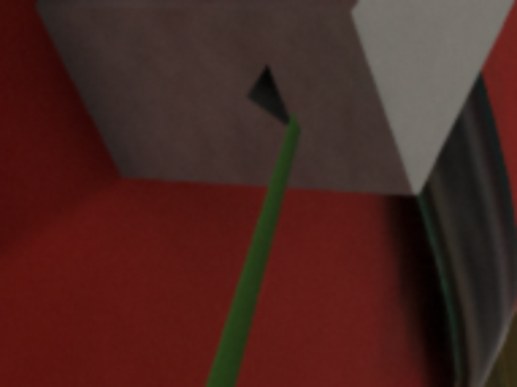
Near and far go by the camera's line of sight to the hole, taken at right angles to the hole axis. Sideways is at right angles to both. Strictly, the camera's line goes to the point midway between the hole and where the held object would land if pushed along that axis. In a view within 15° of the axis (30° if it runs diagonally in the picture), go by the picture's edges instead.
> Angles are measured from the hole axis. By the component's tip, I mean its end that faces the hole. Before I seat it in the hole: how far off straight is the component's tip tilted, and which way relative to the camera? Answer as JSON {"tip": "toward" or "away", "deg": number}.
{"tip": "away", "deg": 8}
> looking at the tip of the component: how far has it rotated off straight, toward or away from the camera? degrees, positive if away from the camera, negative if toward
+8°
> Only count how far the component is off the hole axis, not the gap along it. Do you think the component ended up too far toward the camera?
Yes
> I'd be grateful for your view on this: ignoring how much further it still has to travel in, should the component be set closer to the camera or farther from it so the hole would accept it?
farther
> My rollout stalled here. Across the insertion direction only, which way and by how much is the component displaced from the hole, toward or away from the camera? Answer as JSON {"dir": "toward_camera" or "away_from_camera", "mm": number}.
{"dir": "toward_camera", "mm": 3.7}
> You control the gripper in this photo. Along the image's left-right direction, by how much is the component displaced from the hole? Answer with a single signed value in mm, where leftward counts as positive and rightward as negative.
-2.8 mm
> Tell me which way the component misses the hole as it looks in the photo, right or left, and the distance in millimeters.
Right, 2.8 millimeters
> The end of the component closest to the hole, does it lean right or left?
It leans left.
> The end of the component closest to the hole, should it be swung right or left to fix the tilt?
It should be swung right.
